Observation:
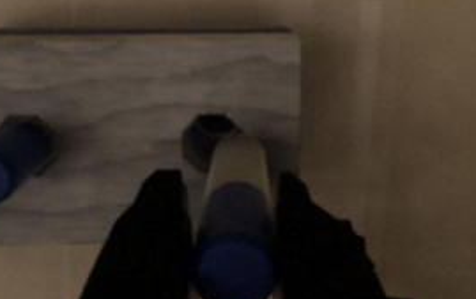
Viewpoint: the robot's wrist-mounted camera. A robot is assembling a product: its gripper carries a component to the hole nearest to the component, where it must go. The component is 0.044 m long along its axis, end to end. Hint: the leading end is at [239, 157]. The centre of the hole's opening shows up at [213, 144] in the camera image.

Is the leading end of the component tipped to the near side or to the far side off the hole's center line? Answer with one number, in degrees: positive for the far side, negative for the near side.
+1
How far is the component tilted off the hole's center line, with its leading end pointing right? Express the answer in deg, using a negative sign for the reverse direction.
+1
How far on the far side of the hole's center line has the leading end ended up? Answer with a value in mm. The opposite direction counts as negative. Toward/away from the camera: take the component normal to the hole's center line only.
+1.9
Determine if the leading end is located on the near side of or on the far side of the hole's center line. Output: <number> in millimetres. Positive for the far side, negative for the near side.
+1.9
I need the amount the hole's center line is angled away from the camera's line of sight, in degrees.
16 deg
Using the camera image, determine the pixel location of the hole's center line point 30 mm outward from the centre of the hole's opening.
[202, 210]
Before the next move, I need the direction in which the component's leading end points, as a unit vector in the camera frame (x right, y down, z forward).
[-0.02, -0.16, 0.99]
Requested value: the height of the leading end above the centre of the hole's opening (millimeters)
0.3 mm
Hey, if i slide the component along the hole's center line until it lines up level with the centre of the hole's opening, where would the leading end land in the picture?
[239, 156]
